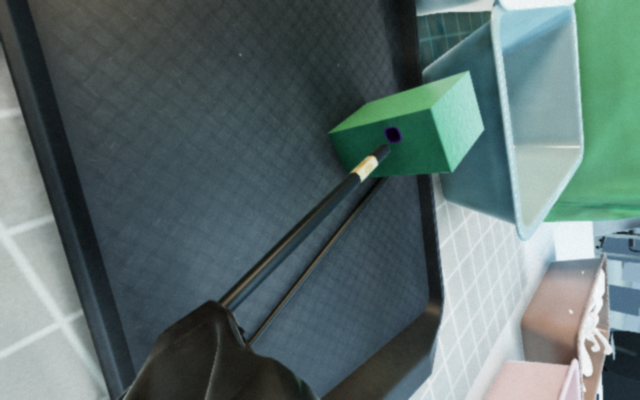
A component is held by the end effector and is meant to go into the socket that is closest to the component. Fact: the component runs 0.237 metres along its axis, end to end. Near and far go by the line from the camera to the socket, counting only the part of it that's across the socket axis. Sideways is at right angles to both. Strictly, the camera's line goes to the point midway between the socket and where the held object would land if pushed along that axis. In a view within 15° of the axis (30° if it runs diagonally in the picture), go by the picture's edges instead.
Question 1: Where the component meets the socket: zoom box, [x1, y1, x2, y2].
[340, 90, 440, 190]
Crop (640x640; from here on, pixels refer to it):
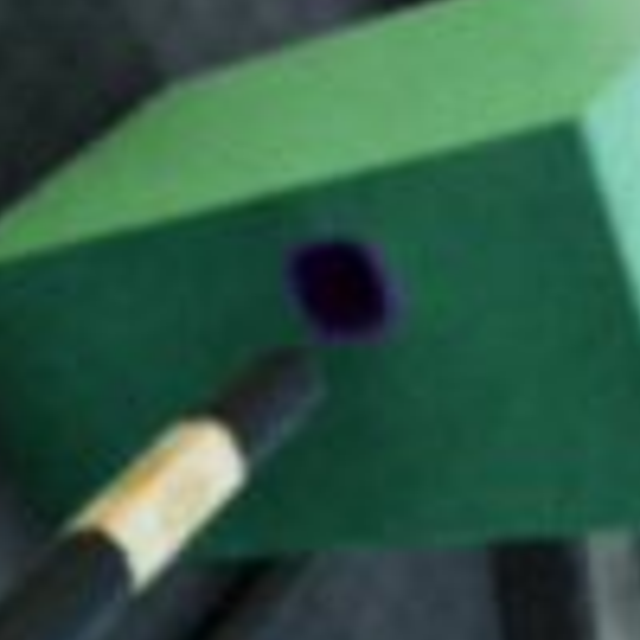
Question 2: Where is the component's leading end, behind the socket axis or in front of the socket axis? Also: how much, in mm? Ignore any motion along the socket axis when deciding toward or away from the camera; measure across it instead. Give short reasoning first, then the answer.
Leading end at (288, 374), socket at (339, 287)
Gap along the axis ≈ 14.5 mm
Pushed straight in, it lands at (360, 304)
Its miss has a component of 3.7 px toward the viewer
Scale that way ≈ 7.59 px/mm
Offset = 3.7 / 7.59 = 0.5 mm
Answer: 0.5 mm in front
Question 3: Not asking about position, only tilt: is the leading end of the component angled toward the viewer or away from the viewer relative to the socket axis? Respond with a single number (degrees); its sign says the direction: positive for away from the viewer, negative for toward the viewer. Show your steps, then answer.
If it were straight, the component would be seen about 44° from end-on
It's seen about 38° from end-on
Its tail end leans 44 - 38 = 6° toward the viewer, so its leading end points away from the viewer
Answer: 6
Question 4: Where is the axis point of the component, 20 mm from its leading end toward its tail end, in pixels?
(191, 470)
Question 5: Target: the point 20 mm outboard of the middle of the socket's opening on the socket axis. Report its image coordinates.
(237, 384)
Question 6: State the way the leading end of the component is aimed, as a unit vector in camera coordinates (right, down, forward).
[0.59, -0.56, 0.58]
